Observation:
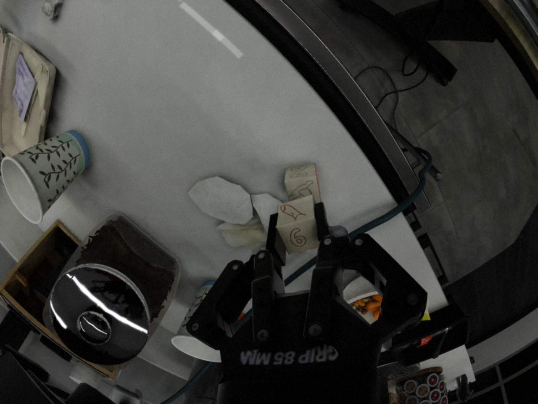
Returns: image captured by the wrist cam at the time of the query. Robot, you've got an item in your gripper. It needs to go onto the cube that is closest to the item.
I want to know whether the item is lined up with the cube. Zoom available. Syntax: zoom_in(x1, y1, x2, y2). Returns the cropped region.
zoom_in(250, 140, 350, 240)
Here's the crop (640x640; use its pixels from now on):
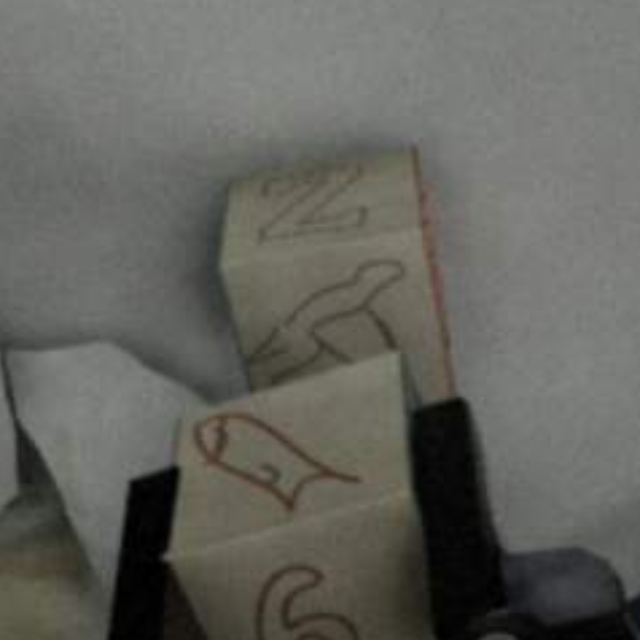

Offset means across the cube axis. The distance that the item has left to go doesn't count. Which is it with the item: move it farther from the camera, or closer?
Move it closer to the camera, 1.6 mm.

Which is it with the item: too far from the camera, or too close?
Too far from the camera, 1.6 mm.

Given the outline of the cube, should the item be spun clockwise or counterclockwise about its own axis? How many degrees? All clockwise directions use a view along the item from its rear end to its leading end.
clockwise, 8.7°

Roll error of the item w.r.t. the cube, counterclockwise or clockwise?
counterclockwise

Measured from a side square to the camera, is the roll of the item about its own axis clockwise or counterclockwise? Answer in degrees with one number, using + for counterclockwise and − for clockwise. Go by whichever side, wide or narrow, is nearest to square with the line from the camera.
19.4
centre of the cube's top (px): [339, 335]
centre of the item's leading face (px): [326, 471]
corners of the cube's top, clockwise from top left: [214, 265], [426, 229], [457, 403], [259, 433]
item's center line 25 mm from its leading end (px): [326, 597]
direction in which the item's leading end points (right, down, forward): [0.11, -0.55, 0.83]
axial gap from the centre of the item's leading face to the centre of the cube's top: 31.4 mm
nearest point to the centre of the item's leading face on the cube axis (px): [339, 461]
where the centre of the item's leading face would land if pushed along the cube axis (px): [328, 344]
